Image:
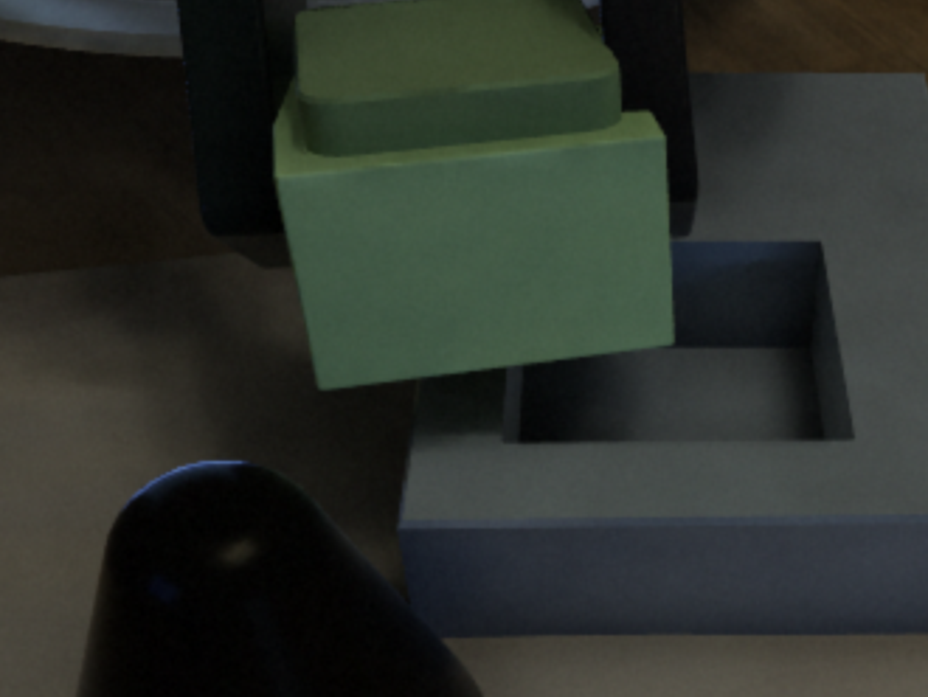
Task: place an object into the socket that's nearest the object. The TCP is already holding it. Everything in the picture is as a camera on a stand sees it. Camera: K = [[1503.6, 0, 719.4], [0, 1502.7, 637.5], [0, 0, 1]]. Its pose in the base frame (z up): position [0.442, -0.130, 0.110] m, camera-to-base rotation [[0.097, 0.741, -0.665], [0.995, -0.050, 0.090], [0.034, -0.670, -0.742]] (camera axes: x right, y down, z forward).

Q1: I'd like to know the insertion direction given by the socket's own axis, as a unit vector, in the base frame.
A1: [0.00, 0.00, -1.00]
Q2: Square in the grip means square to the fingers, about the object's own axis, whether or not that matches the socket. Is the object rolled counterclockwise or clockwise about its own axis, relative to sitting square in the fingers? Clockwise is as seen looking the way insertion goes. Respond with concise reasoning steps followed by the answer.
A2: Across its leading end, its midline runs from x=313, y=312 to x=641, y=272
Square in the fingers, that would run from x=314, y=300 to x=644, y=283
So it's rolled about 9° counterclockwise
Answer: Counterclockwise
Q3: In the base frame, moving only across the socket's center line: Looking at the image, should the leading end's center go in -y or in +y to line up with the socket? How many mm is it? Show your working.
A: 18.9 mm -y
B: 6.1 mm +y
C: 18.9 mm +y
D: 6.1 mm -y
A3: Move right ≈ 18.9 mm, along [0.01, 1.00, 0.00]
Move away from the camera ≈ 0.8 mm, along [-1.00, 0.01, 0.00]
y: 18.9 × 1.0 + 0.8 × 0.01 = 18.9 mm
Answer: C
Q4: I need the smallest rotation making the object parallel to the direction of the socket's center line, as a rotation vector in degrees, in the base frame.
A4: [-2, 10, 0]
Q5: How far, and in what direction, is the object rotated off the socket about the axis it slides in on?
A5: 10 degrees counterclockwise
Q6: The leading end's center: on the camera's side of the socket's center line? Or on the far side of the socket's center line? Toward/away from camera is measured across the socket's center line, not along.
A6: Camera's side
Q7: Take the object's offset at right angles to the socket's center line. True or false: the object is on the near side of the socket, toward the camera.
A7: True
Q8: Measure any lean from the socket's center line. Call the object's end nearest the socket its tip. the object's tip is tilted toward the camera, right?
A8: yes
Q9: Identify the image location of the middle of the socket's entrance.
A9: x=674, y=334
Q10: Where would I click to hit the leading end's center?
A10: x=480, y=292
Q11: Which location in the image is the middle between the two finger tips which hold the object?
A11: x=461, y=240
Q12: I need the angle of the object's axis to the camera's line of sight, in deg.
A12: 65°
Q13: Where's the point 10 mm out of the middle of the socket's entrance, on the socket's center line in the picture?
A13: x=675, y=249
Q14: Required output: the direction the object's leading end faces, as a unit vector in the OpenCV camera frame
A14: [0.02, 0.78, 0.62]
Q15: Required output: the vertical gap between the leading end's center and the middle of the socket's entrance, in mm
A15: 6.1 mm
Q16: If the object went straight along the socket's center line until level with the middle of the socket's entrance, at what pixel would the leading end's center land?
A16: x=485, y=343
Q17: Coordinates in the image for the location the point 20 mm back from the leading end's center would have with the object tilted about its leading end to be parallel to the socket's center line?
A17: x=461, y=99
